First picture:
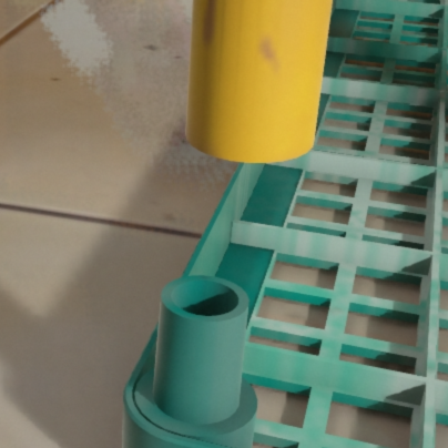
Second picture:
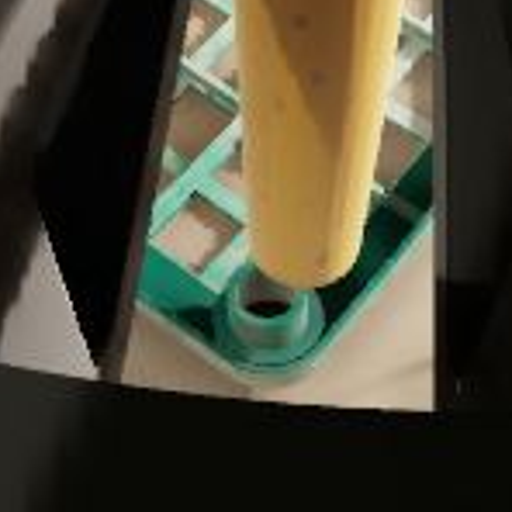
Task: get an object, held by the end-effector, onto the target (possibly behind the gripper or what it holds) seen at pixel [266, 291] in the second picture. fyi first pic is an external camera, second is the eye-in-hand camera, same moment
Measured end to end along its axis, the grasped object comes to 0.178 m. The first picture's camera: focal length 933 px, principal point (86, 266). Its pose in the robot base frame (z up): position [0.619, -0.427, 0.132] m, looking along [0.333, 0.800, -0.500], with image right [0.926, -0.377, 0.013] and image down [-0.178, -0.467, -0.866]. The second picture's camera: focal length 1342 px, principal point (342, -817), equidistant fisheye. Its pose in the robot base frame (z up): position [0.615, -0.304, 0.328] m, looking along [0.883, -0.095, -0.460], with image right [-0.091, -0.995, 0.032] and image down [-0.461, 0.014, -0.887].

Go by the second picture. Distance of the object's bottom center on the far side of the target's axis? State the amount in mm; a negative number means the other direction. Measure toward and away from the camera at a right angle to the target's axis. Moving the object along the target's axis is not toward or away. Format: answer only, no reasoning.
+1.4
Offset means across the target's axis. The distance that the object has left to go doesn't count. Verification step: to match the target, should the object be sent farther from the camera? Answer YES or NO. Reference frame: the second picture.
NO
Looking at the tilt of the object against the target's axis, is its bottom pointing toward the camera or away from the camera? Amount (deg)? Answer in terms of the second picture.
1.1° away
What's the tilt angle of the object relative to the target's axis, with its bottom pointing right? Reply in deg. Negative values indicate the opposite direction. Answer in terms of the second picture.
-0.3
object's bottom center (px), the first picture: (249, 136)
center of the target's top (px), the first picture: (204, 297)
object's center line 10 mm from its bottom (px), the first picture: (255, 74)
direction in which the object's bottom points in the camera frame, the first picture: [0.00, 0.86, 0.51]
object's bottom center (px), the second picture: (304, 240)
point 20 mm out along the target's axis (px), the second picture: (265, 265)
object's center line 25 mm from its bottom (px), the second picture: (306, 200)
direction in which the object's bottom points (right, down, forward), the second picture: [-0.04, 0.88, 0.48]
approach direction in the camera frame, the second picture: [-0.03, 0.89, 0.46]
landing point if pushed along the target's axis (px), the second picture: (302, 285)
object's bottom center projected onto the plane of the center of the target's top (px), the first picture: (229, 316)
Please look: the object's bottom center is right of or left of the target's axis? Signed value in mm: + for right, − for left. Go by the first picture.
+4.6
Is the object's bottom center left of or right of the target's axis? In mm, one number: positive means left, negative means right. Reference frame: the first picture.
-4.6
